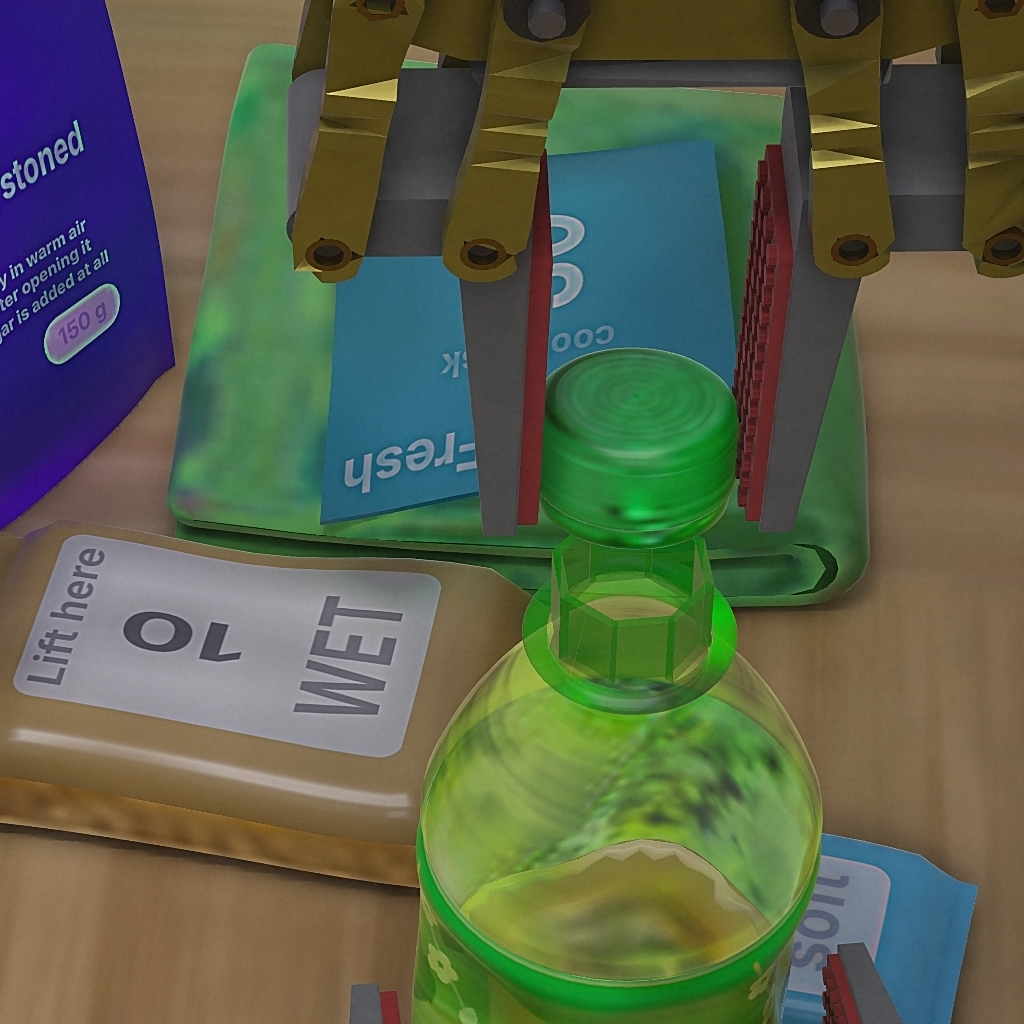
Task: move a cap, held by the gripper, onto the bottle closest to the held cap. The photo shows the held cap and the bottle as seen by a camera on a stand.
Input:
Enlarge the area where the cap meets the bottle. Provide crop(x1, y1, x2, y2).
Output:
crop(390, 310, 780, 700)
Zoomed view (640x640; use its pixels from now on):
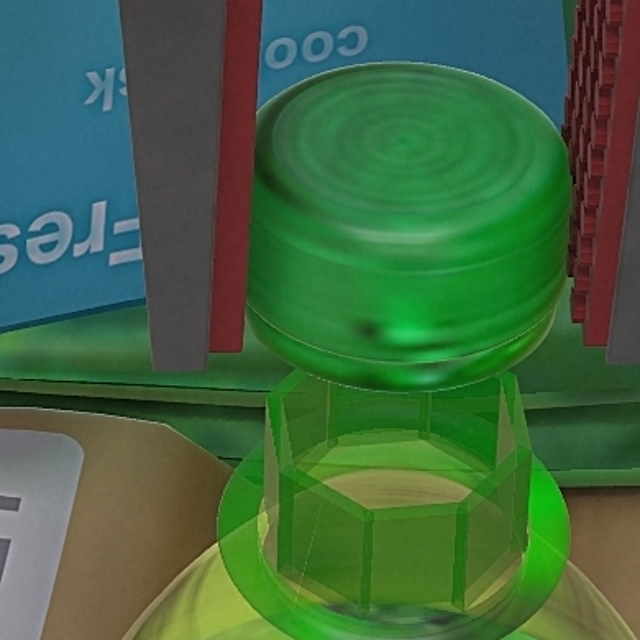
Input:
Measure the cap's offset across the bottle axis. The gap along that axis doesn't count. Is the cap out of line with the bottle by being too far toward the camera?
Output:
No
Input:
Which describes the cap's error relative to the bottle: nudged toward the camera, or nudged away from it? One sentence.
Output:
It's nudged away from the camera.
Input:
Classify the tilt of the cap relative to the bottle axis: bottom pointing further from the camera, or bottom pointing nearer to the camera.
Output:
nearer
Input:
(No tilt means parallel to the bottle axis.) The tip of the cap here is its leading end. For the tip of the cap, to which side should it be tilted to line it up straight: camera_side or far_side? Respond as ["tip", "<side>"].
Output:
["tip", "far_side"]
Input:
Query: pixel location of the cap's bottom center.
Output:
[397, 301]
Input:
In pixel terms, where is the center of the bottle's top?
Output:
[398, 423]
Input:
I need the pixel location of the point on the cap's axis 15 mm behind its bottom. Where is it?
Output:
[403, 161]
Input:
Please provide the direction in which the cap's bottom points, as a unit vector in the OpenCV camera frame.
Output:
[-0.01, 0.81, 0.58]
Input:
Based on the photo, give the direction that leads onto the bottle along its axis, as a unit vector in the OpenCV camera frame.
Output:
[-0.01, 0.69, 0.72]
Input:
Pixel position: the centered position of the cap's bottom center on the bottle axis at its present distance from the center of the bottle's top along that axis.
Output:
[403, 319]
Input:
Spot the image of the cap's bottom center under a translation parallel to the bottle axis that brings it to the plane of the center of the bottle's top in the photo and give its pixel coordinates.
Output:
[392, 405]
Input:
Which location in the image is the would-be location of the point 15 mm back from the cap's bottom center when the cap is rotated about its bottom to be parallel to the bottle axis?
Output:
[403, 180]
